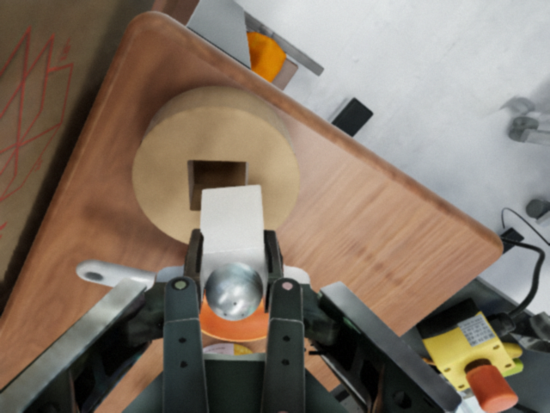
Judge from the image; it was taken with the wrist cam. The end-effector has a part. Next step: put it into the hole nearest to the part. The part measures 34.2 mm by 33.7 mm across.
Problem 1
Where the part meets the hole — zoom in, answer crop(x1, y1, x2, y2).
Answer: crop(100, 143, 370, 413)
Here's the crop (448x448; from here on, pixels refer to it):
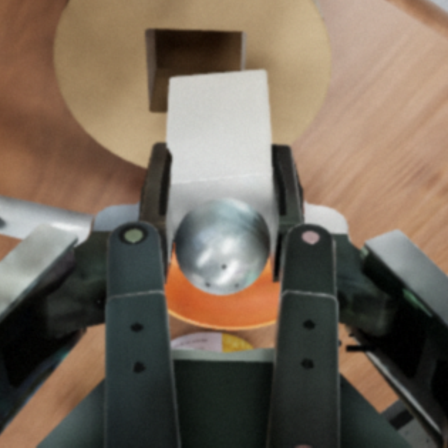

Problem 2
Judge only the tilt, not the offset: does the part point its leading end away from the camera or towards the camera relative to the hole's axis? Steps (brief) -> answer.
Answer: Leading end at (222, 114)
50 mm back along its center line: (222, 203)
If it were straight, that would be at (223, 213)
The difference has a component of 9.6 px towards the camera
At about 2.48 px/mm, that's 9.6 / 2.48 = 3.9 mm
Its rear end leans asin(3.9 / 50) = 4° that way, so its leading end points away from the camera
=> Away

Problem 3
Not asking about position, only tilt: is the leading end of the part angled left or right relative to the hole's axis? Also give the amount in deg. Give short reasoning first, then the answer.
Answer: Leading end at (222, 114)
50 mm back along its center line: (222, 203)
If it were straight, that would be at (223, 213)
The difference has a component of 0.9 px left
At about 3.43 px/mm, that's 0.9 / 3.43 = 0.3 mm
Its rear end leans asin(0.3 / 50) = 0° that way
=> 0°

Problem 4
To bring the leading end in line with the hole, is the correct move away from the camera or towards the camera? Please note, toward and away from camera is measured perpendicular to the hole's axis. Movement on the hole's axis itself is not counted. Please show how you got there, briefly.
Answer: Leading end at (222, 114), hole at (196, 73)
Gap along the axis ≈ 12.0 mm
Pushed straight in, it lands at (222, 95)
Its miss has a component of 21.0 px away from the camera
Scale that way ≈ 2.27 px/mm
Offset = 21.0 / 2.27 = 9.3 mm
=> Towards

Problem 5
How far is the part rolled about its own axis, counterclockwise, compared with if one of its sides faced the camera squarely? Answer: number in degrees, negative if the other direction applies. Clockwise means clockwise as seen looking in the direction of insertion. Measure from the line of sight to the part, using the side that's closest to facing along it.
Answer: 6

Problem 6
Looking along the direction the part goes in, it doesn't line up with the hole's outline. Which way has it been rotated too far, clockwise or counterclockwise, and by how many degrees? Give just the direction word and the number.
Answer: counterclockwise 7

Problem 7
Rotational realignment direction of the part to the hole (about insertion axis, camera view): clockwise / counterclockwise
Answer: clockwise

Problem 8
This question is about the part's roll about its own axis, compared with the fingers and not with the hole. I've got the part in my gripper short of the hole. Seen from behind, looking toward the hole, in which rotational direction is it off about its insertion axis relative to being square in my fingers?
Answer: Counter-clockwise
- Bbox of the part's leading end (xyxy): [168, 67, 272, 157]
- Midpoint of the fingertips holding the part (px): (222, 169)
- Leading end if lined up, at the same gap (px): (195, 91)
